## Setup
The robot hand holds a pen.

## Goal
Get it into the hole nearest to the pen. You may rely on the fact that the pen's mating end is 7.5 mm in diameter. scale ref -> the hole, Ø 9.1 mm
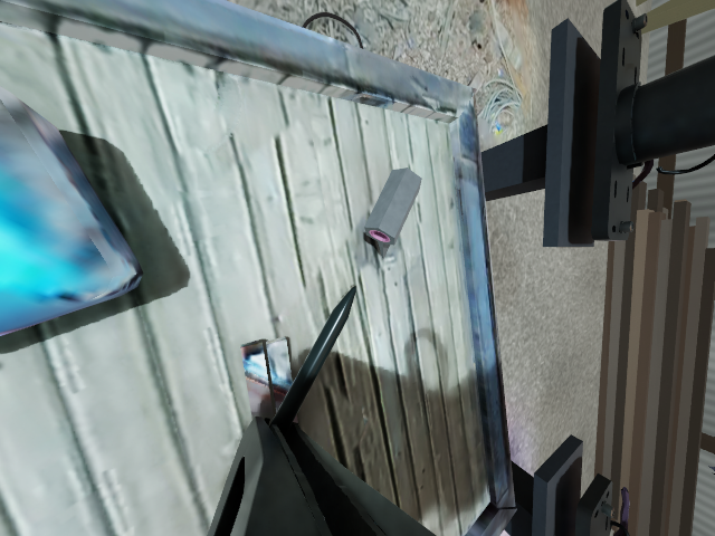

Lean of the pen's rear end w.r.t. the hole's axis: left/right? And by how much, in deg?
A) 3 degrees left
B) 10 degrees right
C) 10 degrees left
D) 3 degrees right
A
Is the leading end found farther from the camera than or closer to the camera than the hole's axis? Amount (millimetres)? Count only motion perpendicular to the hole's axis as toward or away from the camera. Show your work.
Leading end at (356, 285), hole at (379, 236)
Gap along the axis ≈ 26.2 mm
Pushed straight in, it lands at (380, 234)
Its miss has a component of 2.4 px closer to the camera
Scale that way ≈ 0.78 px/mm
Offset = 2.4 / 0.78 = 3.1 mm
Answer: 3.1 mm closer
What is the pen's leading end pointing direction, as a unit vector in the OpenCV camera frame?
[0.48, -0.87, 0.11]
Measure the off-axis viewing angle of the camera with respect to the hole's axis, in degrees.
69
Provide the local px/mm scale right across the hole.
2.1
